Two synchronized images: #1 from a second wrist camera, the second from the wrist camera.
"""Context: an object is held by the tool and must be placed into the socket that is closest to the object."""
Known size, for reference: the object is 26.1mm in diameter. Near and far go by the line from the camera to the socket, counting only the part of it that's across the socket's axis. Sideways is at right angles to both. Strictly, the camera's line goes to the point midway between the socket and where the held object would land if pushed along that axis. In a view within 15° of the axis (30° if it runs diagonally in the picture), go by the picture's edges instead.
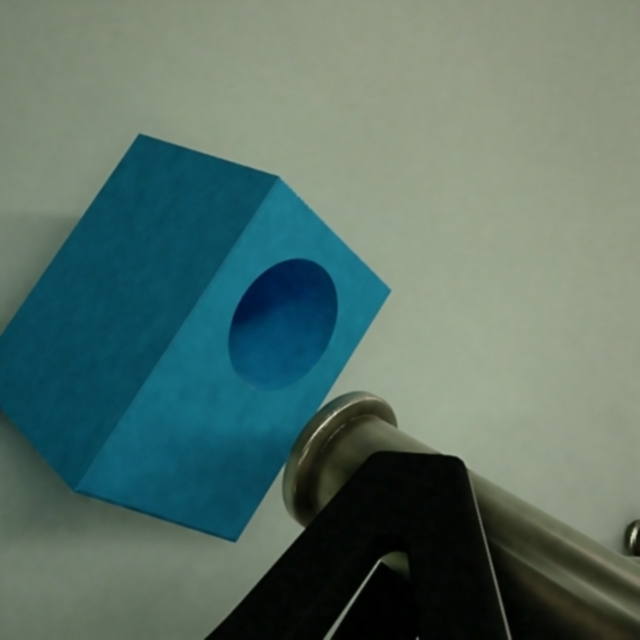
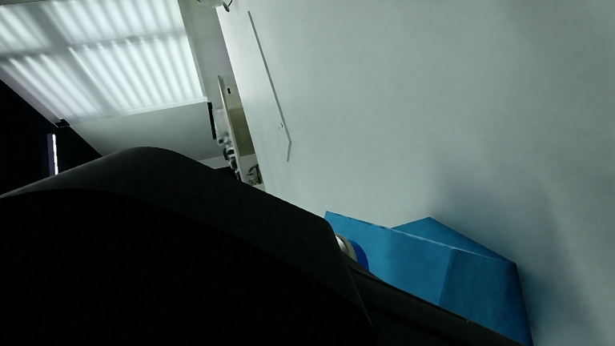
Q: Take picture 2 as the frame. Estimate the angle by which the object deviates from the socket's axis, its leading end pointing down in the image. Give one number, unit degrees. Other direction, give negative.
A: 0
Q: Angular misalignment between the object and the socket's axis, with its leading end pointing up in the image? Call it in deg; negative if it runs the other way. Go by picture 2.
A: 0
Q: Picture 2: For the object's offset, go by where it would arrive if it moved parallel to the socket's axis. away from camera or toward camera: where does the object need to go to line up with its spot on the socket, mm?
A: away from camera, 16.5 mm
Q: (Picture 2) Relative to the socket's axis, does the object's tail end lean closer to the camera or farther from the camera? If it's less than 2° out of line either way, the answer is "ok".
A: ok
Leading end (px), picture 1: [336, 457]
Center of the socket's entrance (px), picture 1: [286, 326]
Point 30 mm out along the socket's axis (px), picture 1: [397, 385]
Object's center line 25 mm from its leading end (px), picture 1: [448, 530]
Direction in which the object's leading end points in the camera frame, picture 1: [-0.67, -0.32, 0.67]
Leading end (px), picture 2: [330, 271]
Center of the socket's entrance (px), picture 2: [343, 272]
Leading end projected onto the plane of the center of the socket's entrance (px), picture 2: [374, 276]
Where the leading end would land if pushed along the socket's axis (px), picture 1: [254, 401]
